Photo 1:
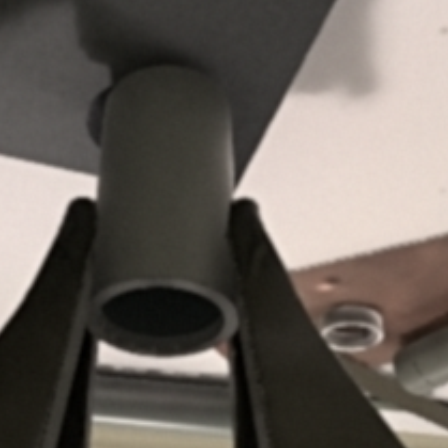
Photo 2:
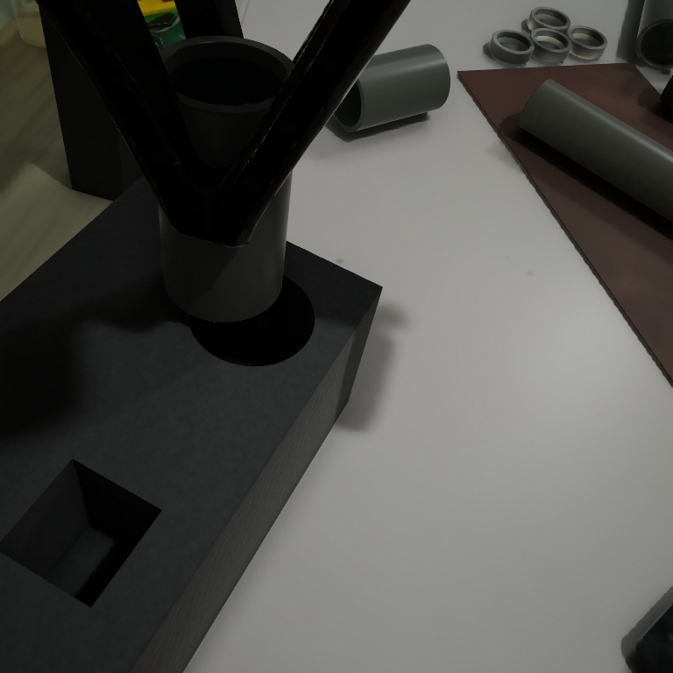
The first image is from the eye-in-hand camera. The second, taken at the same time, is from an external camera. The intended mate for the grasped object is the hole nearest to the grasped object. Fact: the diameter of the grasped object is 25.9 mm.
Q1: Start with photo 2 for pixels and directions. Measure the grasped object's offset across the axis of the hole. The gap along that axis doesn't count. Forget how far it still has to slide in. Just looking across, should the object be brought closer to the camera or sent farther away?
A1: closer
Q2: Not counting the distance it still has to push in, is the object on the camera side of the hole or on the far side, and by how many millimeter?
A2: On the far side, 6.3 mm.
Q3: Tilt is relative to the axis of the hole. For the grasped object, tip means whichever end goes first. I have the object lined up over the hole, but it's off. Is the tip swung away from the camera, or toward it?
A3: Toward the camera.
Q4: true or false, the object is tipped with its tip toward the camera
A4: true
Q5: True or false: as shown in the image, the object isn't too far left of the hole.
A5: False
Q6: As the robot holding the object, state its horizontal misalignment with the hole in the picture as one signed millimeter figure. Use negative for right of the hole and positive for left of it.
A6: +6.7 mm
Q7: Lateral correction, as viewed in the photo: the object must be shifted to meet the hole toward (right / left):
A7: Right
